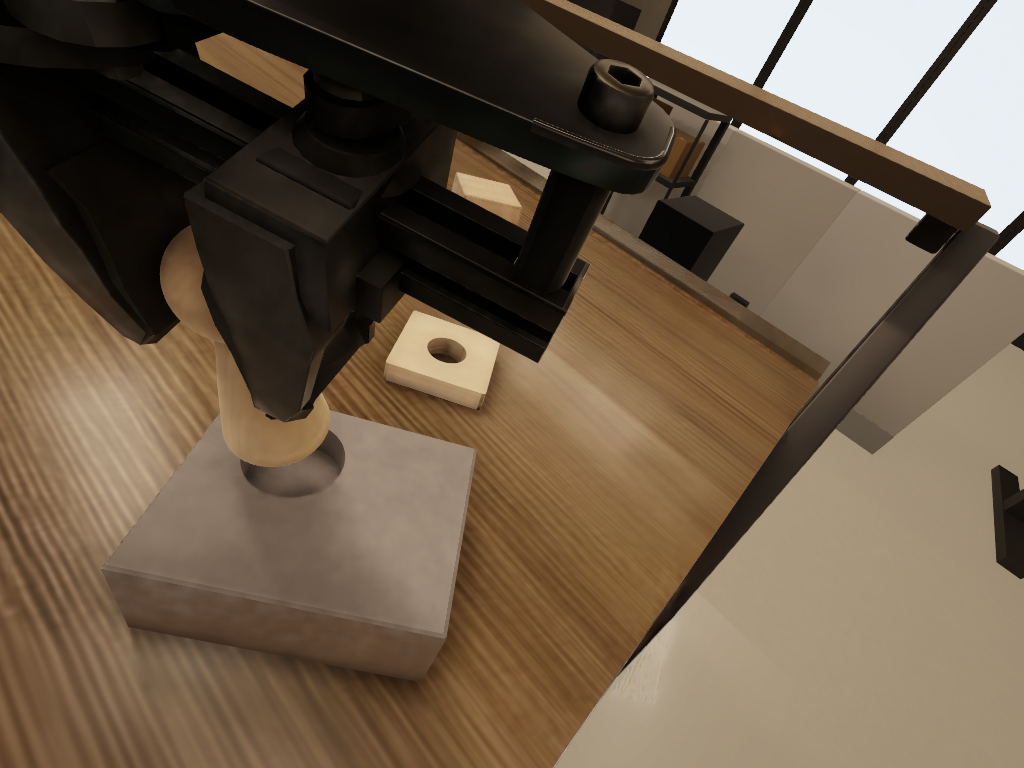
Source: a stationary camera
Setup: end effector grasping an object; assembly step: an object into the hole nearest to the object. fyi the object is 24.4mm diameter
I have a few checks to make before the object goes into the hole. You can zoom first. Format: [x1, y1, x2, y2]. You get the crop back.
[130, 320, 370, 560]
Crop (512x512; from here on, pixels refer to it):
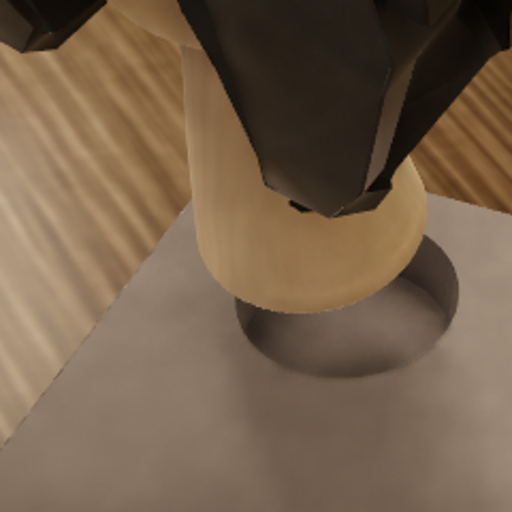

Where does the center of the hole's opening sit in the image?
(351, 291)

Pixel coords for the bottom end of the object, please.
(316, 216)

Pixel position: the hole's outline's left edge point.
(235, 295)

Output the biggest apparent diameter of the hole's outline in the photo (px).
224

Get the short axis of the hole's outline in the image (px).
162

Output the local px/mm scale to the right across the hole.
8.5

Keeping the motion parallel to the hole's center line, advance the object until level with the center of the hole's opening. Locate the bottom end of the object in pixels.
(315, 303)

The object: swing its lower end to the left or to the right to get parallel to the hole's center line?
Left

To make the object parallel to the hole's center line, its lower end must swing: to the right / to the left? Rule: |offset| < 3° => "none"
Left

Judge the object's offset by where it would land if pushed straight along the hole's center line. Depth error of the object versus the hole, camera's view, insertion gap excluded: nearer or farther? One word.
nearer

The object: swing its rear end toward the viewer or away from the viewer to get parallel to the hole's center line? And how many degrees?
14° away

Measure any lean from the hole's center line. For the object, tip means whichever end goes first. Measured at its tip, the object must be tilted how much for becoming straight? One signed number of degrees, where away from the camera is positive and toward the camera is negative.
-14°

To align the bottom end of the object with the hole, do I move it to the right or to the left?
Right

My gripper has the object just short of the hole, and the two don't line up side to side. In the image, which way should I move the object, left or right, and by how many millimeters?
Right, 4.2 mm

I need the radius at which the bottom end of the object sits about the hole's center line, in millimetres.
4.5

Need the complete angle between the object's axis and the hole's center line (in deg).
16
